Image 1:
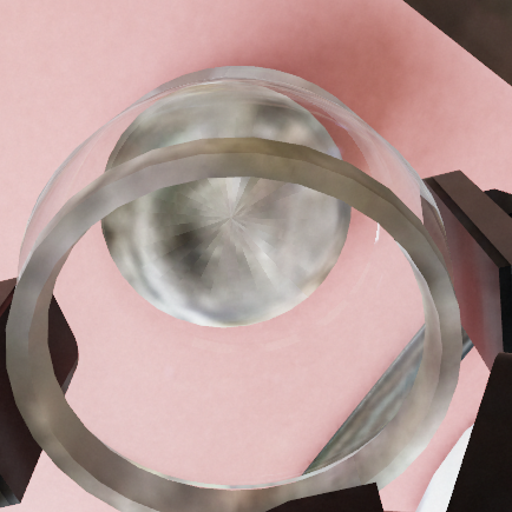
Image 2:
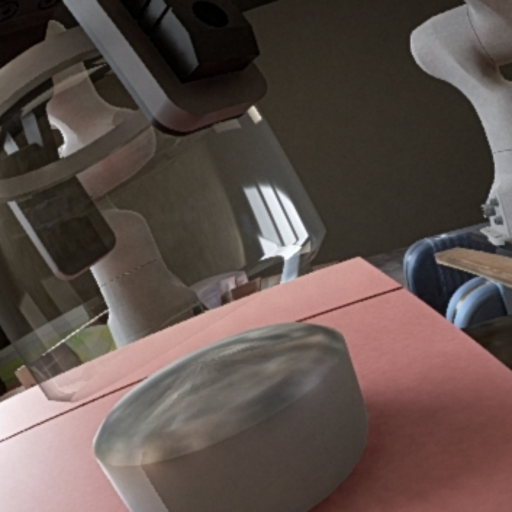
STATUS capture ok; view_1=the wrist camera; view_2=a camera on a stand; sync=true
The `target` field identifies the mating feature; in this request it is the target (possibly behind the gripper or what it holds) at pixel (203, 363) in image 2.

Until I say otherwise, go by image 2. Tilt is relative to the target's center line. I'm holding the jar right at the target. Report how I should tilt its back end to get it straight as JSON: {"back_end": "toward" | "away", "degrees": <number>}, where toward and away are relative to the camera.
{"back_end": "toward", "degrees": 4}

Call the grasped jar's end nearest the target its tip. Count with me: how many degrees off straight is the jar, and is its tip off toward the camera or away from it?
4 degrees, toward the camera.

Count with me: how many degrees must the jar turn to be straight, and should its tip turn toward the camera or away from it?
4 degrees, away from the camera.

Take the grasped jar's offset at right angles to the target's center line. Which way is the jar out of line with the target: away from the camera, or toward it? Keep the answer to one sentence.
It is out of line toward the camera.

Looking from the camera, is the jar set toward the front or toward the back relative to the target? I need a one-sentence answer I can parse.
It is set toward the front.

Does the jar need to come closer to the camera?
No.

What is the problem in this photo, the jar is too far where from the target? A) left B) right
B

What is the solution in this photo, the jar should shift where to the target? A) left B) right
A

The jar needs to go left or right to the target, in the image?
Left

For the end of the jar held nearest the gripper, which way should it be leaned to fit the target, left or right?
right

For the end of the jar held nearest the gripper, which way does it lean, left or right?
left
